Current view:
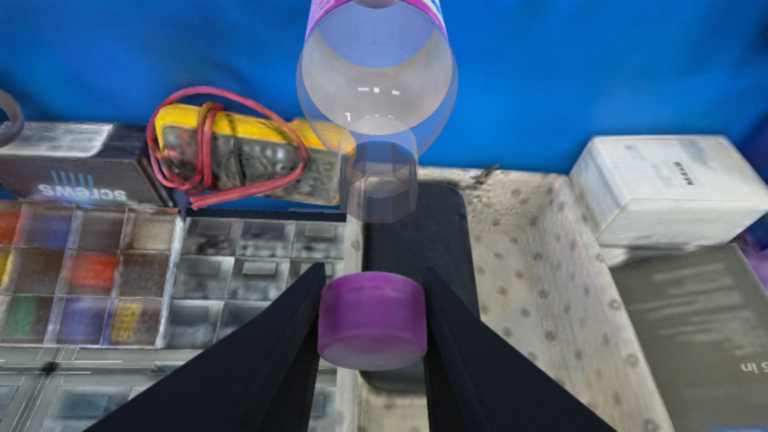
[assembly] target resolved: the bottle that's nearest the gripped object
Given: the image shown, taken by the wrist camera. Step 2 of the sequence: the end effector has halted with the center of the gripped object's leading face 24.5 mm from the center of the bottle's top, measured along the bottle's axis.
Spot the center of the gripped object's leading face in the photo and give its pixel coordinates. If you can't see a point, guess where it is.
[372, 296]
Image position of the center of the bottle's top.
[378, 200]
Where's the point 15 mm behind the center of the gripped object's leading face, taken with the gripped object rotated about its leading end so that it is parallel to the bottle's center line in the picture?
[372, 348]
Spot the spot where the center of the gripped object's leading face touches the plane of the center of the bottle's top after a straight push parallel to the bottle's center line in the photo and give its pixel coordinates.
[372, 228]
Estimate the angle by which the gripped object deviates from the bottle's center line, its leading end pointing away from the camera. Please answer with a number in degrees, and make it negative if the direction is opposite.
1
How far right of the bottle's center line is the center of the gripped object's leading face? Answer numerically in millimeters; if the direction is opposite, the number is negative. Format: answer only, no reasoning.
-1.8
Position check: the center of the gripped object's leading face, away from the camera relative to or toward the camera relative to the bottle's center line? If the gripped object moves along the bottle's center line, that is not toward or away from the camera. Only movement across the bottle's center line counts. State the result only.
away
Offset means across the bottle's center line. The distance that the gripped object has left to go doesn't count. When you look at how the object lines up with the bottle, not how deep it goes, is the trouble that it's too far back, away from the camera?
Yes
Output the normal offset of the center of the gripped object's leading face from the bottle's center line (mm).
14.5 mm
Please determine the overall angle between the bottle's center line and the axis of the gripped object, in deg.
1 deg
